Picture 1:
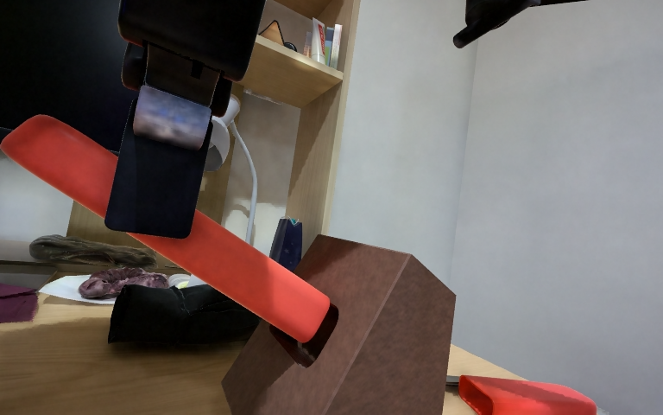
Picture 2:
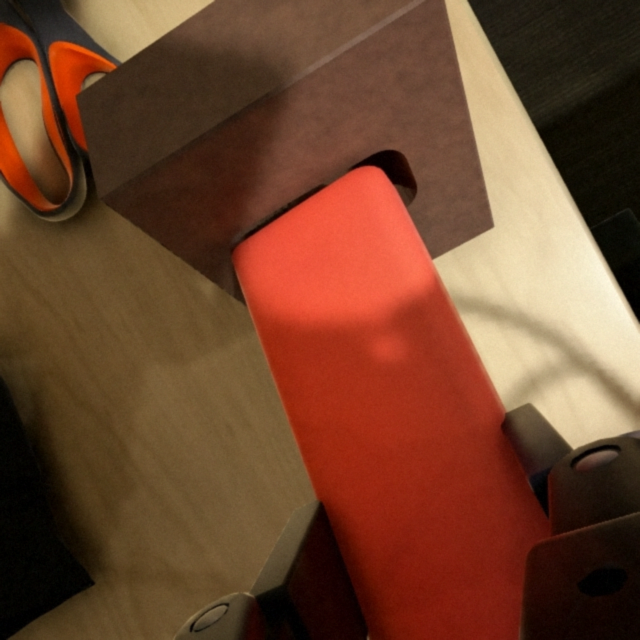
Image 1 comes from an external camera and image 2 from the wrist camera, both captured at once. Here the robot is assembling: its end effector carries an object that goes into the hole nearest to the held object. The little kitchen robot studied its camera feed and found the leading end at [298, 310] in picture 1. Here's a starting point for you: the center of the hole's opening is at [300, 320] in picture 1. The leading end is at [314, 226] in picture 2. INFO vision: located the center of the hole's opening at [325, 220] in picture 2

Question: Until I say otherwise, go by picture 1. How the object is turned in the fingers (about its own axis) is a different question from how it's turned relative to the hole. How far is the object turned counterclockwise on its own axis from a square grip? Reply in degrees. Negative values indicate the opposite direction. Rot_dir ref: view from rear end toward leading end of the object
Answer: 7
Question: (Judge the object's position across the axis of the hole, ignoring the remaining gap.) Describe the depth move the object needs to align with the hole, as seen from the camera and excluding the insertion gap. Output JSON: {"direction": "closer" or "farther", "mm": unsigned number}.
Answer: {"direction": "closer", "mm": 3}
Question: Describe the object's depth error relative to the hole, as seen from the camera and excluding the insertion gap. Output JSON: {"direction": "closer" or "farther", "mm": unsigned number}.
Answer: {"direction": "farther", "mm": 3}
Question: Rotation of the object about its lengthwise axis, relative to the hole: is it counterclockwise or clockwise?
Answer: Counterclockwise
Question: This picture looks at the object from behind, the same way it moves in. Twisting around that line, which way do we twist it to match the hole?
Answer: Clockwise.
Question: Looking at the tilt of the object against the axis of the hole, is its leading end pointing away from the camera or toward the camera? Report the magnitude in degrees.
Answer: 1° toward
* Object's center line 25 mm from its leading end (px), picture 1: [254, 282]
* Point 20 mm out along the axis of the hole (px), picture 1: [265, 298]
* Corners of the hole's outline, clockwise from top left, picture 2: [217, 244], [398, 138], [423, 199], [266, 286]
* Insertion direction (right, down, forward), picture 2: [-0.34, -0.82, 0.45]
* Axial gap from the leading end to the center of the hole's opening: 2 mm
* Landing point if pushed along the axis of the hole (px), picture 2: [311, 221]
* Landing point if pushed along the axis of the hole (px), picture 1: [301, 312]
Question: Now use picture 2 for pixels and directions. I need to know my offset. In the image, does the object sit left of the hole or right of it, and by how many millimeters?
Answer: Left of it, 3 mm
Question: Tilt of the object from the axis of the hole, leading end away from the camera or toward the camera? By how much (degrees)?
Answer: 0°
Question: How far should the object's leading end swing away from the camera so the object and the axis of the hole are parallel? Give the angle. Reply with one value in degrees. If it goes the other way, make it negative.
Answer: 0
